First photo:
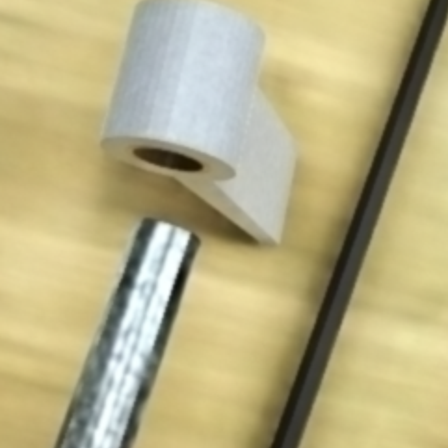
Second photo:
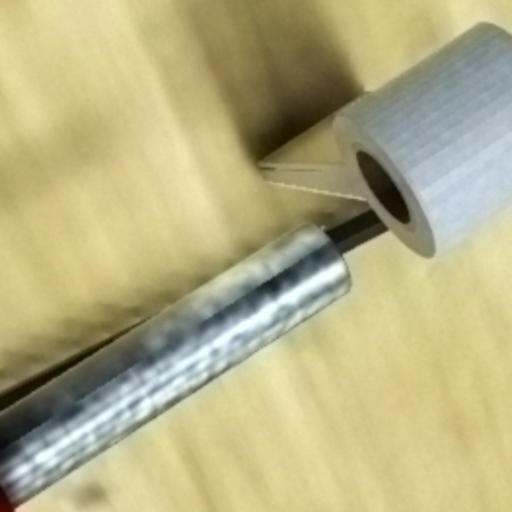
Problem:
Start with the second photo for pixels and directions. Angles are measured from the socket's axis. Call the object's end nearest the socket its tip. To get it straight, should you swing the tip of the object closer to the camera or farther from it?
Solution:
closer

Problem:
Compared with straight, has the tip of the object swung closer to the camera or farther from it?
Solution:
farther

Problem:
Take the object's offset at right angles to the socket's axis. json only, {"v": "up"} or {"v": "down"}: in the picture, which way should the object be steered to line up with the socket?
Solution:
{"v": "up"}
